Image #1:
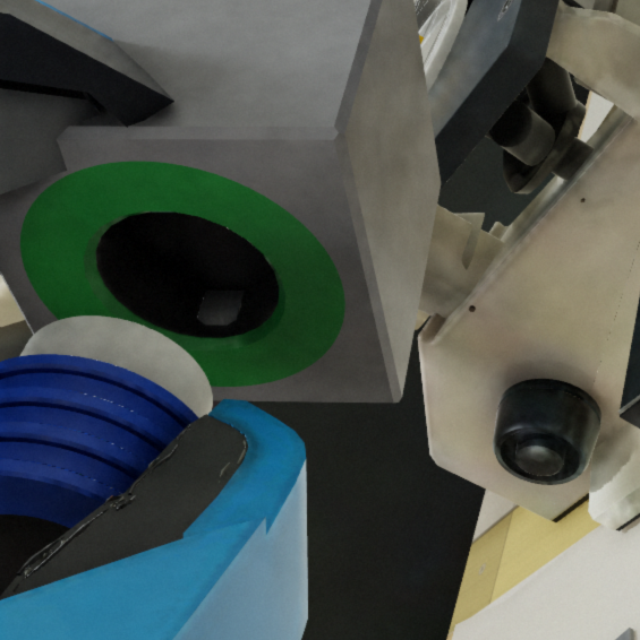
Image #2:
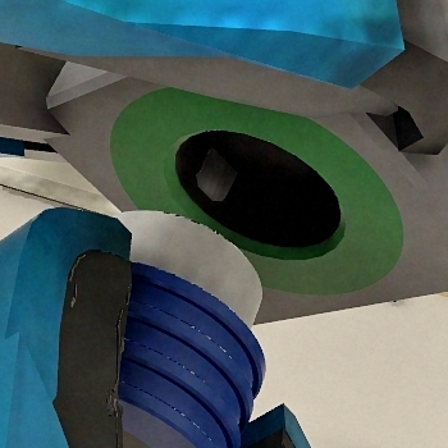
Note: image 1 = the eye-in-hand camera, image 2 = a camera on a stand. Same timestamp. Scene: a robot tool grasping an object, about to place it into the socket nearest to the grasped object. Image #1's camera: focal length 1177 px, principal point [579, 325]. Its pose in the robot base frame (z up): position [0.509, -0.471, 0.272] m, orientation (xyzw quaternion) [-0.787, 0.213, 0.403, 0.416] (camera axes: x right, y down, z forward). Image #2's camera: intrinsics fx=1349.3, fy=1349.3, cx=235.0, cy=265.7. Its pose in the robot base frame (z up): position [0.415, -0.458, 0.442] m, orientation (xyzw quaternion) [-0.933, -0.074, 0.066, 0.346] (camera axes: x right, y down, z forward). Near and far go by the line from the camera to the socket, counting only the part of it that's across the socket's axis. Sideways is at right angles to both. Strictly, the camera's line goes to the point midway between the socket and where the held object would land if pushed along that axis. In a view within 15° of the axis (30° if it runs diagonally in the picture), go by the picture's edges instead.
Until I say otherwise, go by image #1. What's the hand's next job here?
Tilt the object's rear end 3° to the right and 5° further from the camera, pivoting on its leading end. Move the object 4.6 mm to the right and 5.3 mm nearer to the camera. Then guide it straight in.
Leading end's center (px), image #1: [120, 381]
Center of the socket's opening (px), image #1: [185, 284]
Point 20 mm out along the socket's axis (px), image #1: [155, 366]
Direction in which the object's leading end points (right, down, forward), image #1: [0.03, -0.67, 0.74]
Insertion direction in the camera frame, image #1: [0.03, -0.73, 0.68]
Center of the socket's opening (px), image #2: [253, 196]
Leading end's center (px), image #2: [176, 267]
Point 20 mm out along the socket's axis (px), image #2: [212, 282]
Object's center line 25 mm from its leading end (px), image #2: [127, 383]
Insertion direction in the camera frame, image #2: [0.37, -0.78, 0.50]
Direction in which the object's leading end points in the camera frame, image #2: [0.30, -0.77, 0.57]
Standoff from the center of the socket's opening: 21.3 mm
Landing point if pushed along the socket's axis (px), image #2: [221, 176]
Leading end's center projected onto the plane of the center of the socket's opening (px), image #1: [153, 293]
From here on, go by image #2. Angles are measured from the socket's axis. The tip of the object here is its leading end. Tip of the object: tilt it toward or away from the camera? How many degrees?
Toward, 5°
